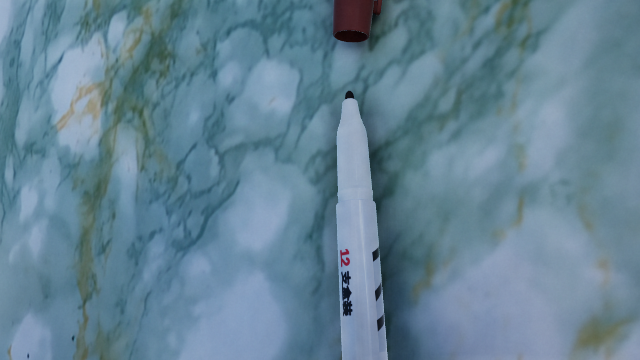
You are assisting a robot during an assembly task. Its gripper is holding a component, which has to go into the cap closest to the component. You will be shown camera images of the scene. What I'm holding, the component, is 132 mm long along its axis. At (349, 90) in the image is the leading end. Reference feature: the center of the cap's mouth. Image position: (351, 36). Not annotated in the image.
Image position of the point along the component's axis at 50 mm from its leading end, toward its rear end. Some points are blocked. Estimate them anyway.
(359, 273)
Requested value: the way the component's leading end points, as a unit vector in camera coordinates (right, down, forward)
[-0.03, -0.95, 0.32]
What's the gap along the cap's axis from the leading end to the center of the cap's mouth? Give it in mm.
16.2 mm
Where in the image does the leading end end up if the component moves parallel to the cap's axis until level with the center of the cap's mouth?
(353, 33)
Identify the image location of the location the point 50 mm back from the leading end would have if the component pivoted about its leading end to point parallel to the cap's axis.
(335, 270)
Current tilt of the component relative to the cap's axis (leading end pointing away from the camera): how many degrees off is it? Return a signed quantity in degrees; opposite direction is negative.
18
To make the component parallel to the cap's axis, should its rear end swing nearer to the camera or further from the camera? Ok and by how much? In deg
Further, 18°
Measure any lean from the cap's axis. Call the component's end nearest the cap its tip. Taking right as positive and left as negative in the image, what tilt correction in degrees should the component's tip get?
7°
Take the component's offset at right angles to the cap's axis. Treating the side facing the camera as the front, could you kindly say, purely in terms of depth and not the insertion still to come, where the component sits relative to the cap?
In front of it
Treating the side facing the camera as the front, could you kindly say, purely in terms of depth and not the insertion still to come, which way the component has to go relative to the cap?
Toward the back
